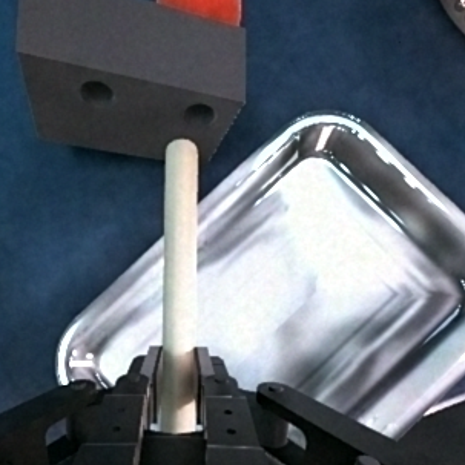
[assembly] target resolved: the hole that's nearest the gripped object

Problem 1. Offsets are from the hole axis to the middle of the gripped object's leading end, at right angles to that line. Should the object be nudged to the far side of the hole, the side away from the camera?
Yes
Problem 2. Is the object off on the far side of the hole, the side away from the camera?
No
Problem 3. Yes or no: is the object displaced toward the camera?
Yes
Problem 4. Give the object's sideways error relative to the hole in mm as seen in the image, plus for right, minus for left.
-9 mm
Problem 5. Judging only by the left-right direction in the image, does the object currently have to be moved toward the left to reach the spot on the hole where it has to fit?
No
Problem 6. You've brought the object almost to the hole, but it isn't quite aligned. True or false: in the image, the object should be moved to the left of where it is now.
False
